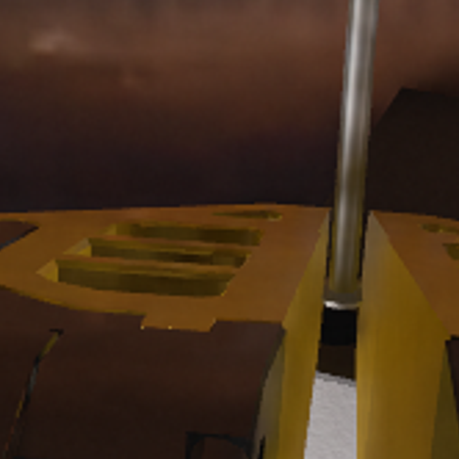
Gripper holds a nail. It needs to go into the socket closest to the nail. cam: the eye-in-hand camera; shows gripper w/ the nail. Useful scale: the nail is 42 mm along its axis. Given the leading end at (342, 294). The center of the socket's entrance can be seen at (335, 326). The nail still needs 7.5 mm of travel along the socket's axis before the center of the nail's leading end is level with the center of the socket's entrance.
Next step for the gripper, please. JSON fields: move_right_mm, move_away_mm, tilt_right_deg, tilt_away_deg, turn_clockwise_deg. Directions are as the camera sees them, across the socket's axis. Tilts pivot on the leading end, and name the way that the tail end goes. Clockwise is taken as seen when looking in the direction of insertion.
{"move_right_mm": -0.5, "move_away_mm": 5.6, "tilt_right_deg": 0, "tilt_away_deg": -6, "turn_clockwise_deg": 0}
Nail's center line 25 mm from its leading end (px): (361, 31)
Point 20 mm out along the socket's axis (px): (347, 143)
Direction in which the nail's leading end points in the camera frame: [-0.09, 0.89, 0.45]
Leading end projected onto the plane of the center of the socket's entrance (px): (337, 362)
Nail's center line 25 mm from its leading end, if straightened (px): (359, 44)
